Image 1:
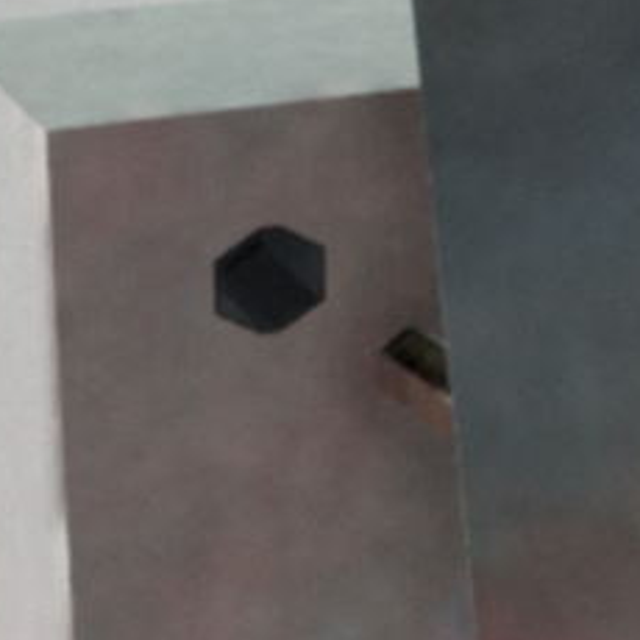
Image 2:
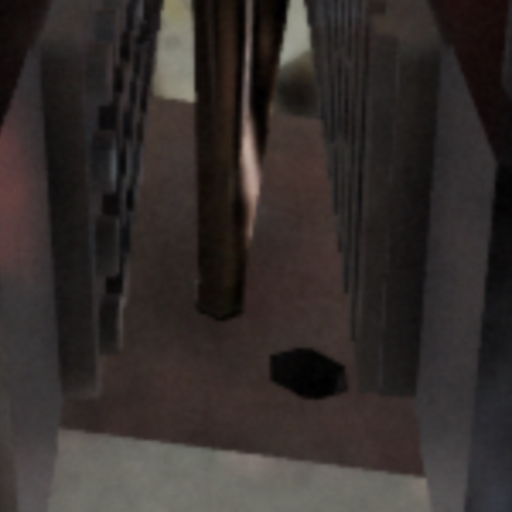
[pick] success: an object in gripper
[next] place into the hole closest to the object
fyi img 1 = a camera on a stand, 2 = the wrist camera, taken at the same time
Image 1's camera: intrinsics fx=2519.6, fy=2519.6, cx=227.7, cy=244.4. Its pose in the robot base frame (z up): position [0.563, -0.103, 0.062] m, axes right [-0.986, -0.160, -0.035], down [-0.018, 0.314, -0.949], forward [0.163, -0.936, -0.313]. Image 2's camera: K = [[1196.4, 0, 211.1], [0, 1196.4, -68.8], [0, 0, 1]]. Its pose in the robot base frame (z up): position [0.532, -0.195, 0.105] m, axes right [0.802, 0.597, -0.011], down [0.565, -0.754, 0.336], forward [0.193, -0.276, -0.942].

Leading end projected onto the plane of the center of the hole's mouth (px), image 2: (217, 317)
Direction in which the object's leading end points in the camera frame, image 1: [-0.43, -0.28, 0.86]
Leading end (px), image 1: (409, 363)
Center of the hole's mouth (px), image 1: (270, 280)
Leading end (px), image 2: (219, 306)

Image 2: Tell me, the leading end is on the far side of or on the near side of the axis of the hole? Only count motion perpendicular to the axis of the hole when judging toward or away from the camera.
Far side

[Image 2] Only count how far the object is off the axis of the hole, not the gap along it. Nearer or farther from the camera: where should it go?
nearer
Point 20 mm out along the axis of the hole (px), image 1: (388, 385)
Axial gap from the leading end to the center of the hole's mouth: 1.5 mm
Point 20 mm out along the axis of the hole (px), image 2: (346, 197)
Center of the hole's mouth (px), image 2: (308, 373)

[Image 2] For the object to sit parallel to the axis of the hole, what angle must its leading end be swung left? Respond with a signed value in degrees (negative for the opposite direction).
+6.9

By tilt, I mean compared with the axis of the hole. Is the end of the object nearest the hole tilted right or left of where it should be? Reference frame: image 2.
right
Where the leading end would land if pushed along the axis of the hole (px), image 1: (401, 356)
